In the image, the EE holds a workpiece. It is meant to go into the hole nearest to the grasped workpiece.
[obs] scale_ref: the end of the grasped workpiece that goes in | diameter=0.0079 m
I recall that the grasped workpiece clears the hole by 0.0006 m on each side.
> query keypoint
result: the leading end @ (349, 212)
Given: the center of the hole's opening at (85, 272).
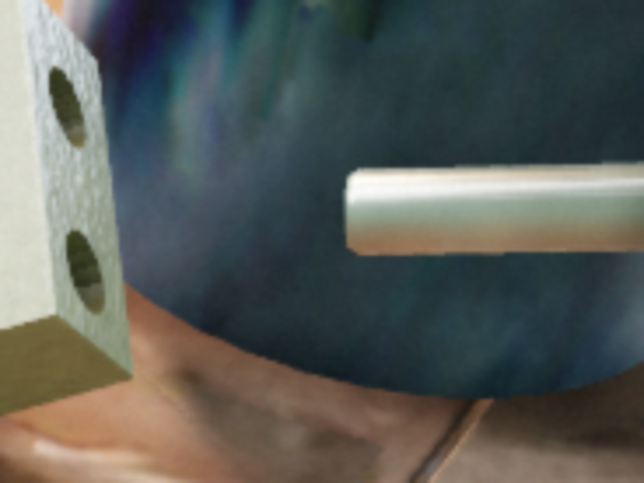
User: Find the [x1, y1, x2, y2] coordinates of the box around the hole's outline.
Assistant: [66, 229, 104, 315]
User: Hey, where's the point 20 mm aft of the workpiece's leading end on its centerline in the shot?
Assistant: (566, 208)
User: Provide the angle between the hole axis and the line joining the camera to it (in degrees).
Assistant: 70.1°
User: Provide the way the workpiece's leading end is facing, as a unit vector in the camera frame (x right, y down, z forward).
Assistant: [-0.98, -0.01, 0.22]
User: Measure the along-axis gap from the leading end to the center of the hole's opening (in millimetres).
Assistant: 28.4 mm
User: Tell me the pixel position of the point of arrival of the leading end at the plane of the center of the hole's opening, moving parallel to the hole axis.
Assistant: (78, 293)
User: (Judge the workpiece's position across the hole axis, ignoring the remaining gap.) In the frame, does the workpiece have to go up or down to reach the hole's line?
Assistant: It has to go up in the frame.
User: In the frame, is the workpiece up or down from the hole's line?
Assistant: It's down from the line in the frame.
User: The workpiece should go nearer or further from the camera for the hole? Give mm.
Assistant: Further, 3.8 mm.
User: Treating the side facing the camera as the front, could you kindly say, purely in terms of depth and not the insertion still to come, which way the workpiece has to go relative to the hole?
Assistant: Toward the back
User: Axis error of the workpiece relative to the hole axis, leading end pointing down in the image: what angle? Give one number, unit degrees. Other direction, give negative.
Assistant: -15.6
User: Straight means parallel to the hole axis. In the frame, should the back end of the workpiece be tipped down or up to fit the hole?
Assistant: up
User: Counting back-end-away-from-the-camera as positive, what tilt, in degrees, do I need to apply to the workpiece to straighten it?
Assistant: -5.1 degrees
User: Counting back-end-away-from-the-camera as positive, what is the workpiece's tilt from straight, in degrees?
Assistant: 5.1 degrees
